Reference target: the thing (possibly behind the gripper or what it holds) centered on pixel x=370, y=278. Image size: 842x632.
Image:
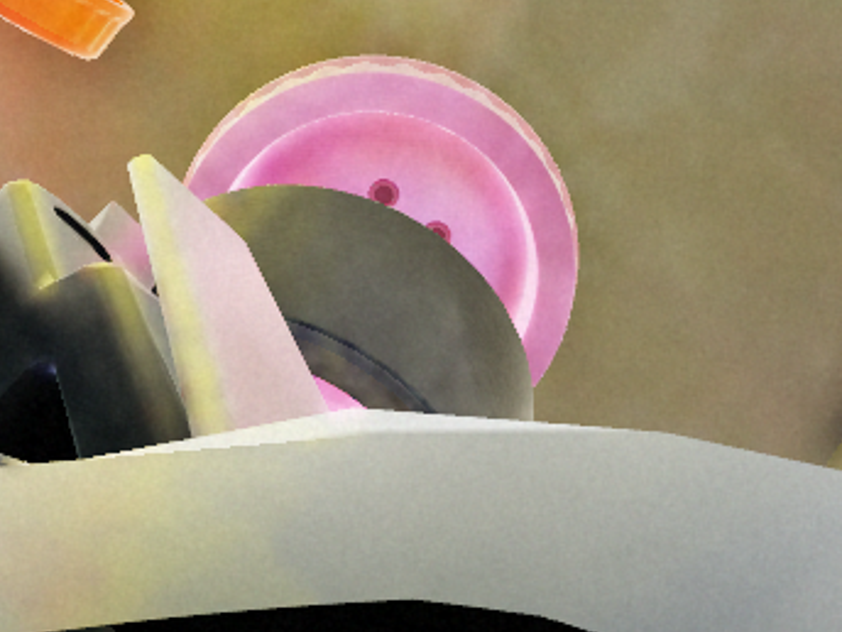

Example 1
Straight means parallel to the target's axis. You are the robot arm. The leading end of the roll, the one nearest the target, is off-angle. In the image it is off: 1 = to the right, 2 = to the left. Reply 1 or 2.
1

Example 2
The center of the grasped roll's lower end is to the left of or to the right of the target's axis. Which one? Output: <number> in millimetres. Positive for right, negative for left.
-4.5

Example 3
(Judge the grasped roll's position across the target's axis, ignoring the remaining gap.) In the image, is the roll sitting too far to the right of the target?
No

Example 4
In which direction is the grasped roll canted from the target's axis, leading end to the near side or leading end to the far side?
near side

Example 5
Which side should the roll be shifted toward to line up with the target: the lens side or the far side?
the lens side

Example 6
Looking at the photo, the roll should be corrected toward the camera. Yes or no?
Yes
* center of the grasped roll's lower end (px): (312, 386)
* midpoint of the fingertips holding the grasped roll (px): (244, 478)
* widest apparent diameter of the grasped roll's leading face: 445 px
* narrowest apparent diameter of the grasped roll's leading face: 368 px
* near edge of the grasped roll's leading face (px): (335, 185)
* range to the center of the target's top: 19.8 cm
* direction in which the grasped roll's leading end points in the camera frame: [0.24, -0.47, 0.85]
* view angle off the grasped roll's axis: 34 deg
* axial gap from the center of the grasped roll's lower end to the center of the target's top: 33.0 mm
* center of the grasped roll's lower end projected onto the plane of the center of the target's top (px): (330, 295)
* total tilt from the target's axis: 15 deg
